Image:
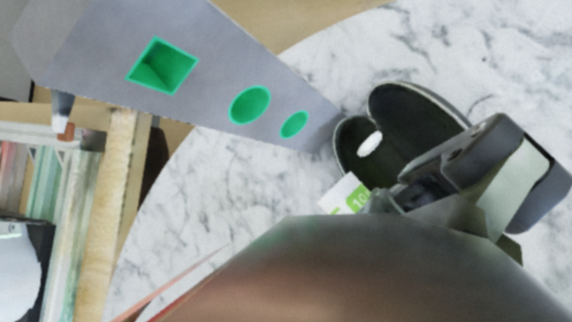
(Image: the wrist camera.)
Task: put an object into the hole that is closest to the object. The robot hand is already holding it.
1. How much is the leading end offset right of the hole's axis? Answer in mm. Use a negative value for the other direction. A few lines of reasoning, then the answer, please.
Leading end at (333, 186), hole at (250, 105)
Gap along the axis ≈ 82.8 mm
Pushed straight in, it lands at (255, 104)
Its miss has a component of 4.3 px right
Scale that way ≈ 1.43 px/mm
Offset = 4.3 / 1.43 = 3.0 mm
Final answer: 3.0
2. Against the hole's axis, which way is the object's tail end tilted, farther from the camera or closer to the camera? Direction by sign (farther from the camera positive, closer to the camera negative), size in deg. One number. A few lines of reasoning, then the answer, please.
If it were straight, the object would be seen about 77° from end-on
It's seen about 89° from end-on
Its tail end leans 89 - 77 = 12° farther from the camera, so its leading end points closer to the camera
Final answer: 12
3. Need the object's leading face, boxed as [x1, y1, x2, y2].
[317, 171, 350, 202]
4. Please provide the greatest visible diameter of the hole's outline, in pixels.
43
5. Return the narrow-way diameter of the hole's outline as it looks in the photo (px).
27
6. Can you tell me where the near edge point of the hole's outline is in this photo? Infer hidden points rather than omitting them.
(240, 95)
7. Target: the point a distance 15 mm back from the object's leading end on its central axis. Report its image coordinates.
(350, 204)
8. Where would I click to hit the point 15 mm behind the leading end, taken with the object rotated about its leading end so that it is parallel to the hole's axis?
(350, 204)
